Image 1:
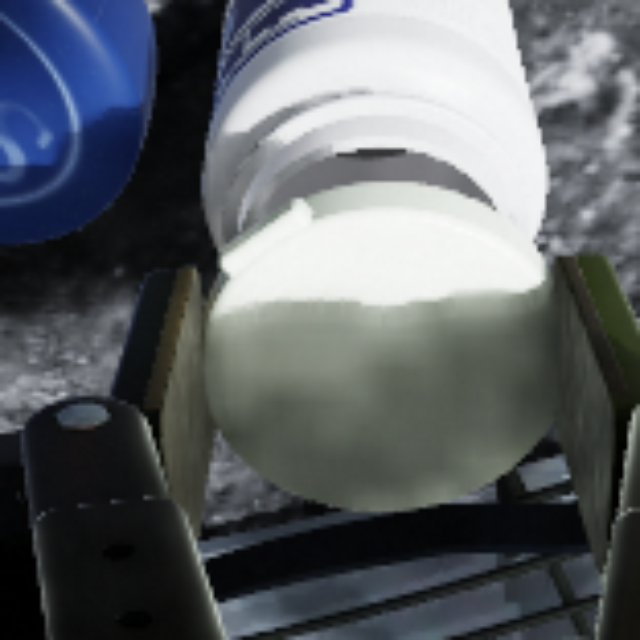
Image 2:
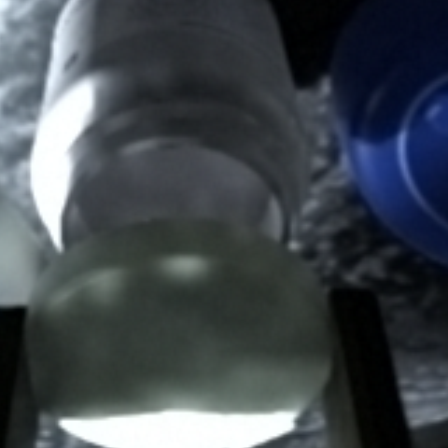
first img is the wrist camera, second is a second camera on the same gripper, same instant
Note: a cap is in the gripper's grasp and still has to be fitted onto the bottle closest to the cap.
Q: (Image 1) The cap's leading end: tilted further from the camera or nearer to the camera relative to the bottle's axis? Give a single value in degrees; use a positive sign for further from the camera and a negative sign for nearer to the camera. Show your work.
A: If it were straight, the cap would be seen about 38° from end-on
It's seen about 34° from end-on
Its tail end leans 38 - 34 = 4° nearer to the camera, so its leading end points further from the camera
Final answer: 4
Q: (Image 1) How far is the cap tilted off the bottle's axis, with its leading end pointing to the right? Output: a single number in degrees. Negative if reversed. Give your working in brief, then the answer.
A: Leading end at (383, 337)
10 mm back along its center line: (385, 386)
If it were straight, that would be at (386, 391)
The difference has a component of 1.1 px to the left
At about 8.76 px/mm, that's 1.1 / 8.76 = 0.1 mm
Its tail end leans asin(0.1 / 10) = 1° that way, so its leading end points to the right
Final answer: 1
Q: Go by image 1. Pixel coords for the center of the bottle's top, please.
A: (377, 258)
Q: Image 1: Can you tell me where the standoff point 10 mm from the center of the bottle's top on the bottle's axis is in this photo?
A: (380, 304)
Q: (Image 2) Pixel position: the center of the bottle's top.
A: (175, 236)
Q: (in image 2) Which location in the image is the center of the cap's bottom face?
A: (176, 328)
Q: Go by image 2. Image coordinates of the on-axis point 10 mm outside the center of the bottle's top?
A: (176, 278)
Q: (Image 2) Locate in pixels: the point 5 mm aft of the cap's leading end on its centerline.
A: (177, 355)
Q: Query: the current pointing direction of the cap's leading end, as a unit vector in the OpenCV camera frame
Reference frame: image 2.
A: [-0.03, -0.72, 0.69]
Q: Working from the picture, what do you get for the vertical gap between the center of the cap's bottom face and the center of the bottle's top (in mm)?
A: 19.0 mm
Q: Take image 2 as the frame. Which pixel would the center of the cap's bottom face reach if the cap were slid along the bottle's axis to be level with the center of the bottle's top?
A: (173, 244)
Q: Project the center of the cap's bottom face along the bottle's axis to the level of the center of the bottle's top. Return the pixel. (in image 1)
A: (379, 247)
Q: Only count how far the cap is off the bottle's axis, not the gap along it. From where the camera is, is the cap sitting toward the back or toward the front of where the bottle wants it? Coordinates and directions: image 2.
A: back
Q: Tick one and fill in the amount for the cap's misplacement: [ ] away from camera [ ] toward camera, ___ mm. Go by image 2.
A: Away from camera, 1.6 mm
